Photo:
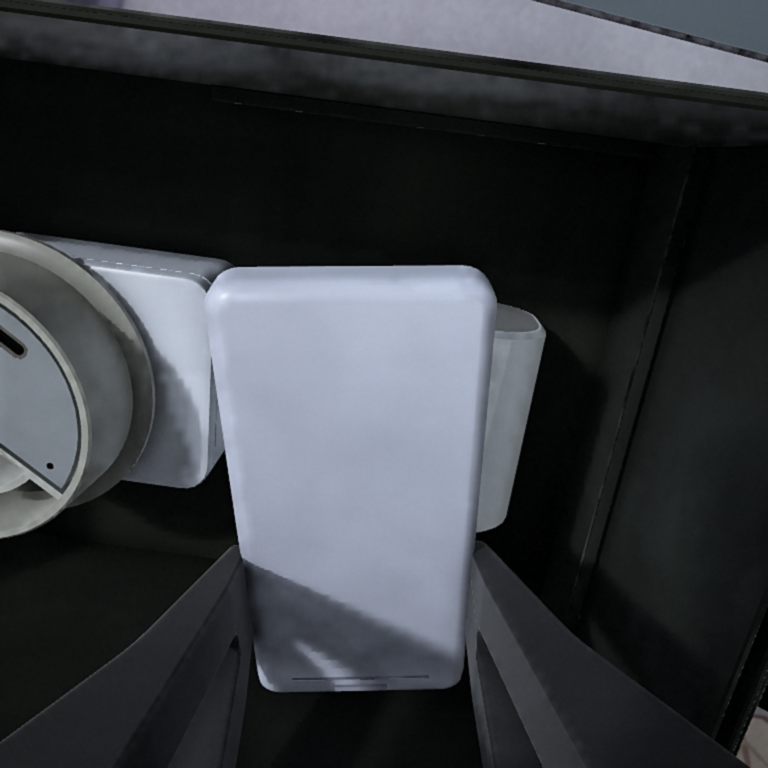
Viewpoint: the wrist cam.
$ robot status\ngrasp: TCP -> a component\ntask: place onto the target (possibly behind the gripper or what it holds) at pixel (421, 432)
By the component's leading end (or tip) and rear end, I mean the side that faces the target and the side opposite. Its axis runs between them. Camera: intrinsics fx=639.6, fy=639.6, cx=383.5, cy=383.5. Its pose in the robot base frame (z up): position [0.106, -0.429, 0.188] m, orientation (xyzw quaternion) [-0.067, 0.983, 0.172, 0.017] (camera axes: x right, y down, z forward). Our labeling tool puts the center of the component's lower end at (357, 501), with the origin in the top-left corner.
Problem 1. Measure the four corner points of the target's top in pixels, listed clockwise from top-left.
(356, 312), (522, 335), (480, 539), (332, 518)

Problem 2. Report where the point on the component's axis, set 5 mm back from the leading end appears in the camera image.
(357, 521)

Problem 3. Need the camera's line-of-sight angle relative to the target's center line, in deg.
23.9

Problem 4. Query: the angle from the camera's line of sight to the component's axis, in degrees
39.6

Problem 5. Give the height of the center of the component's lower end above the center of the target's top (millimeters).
16.2

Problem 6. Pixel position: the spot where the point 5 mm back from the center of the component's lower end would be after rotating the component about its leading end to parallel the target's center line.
(354, 517)

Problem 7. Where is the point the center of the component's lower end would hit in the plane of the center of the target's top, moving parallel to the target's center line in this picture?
(365, 458)

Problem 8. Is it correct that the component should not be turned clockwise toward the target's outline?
No

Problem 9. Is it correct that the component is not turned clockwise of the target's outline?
Yes

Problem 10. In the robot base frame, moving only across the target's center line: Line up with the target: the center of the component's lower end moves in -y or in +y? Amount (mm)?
7.0 mm -y

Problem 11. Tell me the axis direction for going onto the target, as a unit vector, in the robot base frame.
[0.00, 0.00, -1.00]

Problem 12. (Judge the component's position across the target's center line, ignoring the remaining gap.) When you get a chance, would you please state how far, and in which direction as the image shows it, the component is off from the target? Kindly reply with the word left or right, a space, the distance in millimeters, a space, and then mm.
left 10.1 mm

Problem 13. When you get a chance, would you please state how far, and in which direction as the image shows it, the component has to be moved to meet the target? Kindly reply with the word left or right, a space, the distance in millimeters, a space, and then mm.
right 10.1 mm

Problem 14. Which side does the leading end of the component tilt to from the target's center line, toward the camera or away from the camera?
toward

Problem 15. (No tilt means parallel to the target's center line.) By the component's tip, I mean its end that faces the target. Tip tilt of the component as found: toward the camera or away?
As found, the tip is tilted 9.2° toward the camera.

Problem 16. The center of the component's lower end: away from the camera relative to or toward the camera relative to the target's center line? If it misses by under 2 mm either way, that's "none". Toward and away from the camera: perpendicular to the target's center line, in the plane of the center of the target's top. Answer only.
away

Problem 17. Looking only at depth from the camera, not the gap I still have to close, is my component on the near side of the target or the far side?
It's on the far side.

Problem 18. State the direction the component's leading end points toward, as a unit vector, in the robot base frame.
[0.10, -0.16, -0.98]

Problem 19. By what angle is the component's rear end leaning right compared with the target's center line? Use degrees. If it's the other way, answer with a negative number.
+5.3
